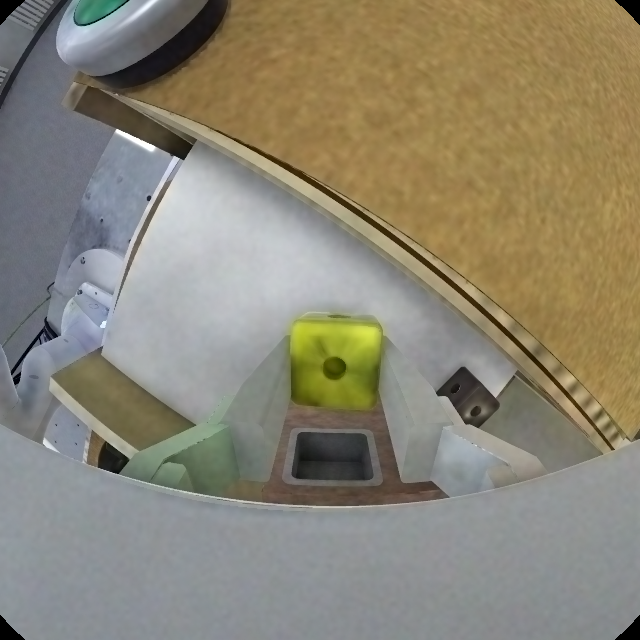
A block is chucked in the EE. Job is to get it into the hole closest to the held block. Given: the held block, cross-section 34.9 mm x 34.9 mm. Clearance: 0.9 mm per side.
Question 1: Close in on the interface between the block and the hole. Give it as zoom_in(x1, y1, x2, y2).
zoom_in(200, 260, 470, 530)
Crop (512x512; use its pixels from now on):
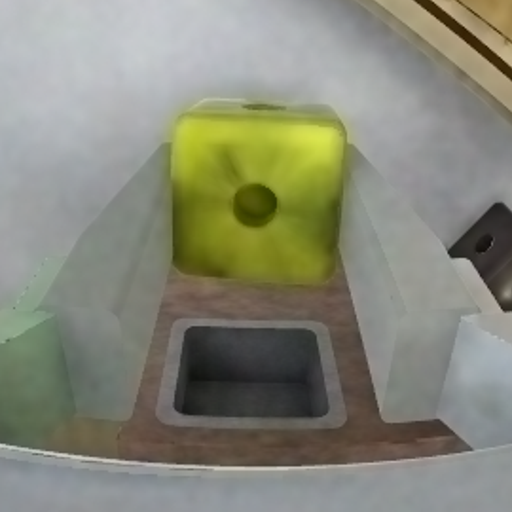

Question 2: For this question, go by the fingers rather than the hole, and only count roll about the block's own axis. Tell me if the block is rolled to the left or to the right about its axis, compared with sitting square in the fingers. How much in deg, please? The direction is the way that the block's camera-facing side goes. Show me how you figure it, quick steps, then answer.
Across its leading end, its midline runs from (185, 250) to (328, 259)
Square in the fingers, that would run from (184, 252) to (327, 258)
So it's rolled about 4° to the left
Answer: Left, 4°

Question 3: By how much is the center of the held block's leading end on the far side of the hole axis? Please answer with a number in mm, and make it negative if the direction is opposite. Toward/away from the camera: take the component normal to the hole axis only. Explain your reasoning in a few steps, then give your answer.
Leading end at (256, 255), hole at (251, 368)
Gap along the axis ≈ 31.9 mm
Pushed straight in, it lands at (250, 361)
Its miss has a component of 7.3 px further from the camera
Scale that way ≈ 2.39 px/mm
Offset = 7.3 / 2.39 = 3.1 mm
Answer: 3.1

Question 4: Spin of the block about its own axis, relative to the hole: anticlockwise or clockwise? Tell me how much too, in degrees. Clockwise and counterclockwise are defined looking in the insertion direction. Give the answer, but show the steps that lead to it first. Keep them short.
Across its leading end, its midline runs from (185, 250) to (328, 259)
Matched to the hole, that would run from (184, 252) to (327, 257)
So it's rolled about 5° clockwise
Answer: Clockwise, 5°

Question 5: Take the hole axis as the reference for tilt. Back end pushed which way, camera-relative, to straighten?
Toward the camera.

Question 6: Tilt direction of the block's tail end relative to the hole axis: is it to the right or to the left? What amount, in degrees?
0°
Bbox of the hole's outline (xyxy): [171, 325, 331, 417]
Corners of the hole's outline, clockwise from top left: (185, 325), (315, 328), (331, 417), (171, 414)
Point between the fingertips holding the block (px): (257, 179)
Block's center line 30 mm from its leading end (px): (262, 129)
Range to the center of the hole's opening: 15.0 cm
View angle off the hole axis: 50°
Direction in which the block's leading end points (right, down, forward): [-0.04, 0.99, 0.14]
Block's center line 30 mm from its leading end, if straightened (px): (262, 132)
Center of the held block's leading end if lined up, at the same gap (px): (257, 262)
